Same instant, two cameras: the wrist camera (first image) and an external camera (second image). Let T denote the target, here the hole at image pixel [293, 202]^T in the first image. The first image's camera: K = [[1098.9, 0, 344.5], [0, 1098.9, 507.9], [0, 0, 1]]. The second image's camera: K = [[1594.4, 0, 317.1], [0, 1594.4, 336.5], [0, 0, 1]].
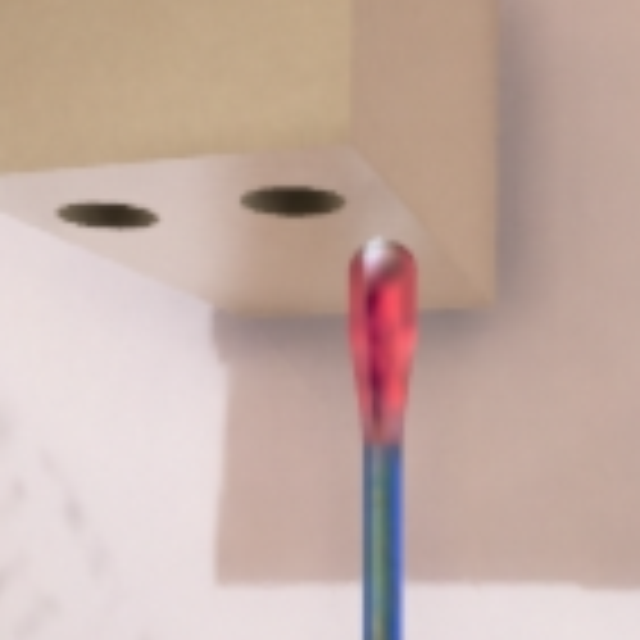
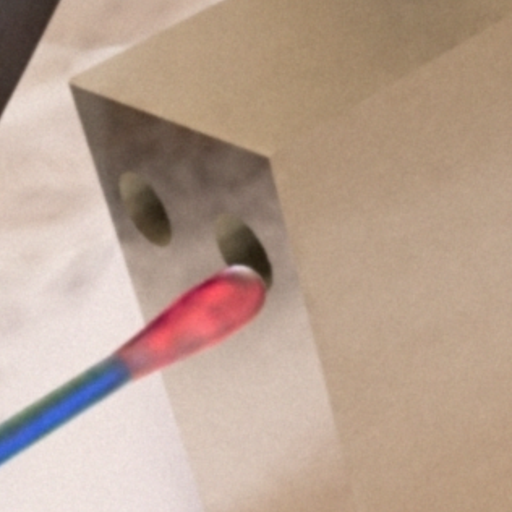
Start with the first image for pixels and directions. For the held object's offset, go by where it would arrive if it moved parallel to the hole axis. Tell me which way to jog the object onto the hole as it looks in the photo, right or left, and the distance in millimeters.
Left, 8 millimeters
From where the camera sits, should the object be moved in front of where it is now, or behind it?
behind
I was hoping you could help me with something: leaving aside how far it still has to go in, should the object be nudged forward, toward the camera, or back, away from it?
back
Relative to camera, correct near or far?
Far
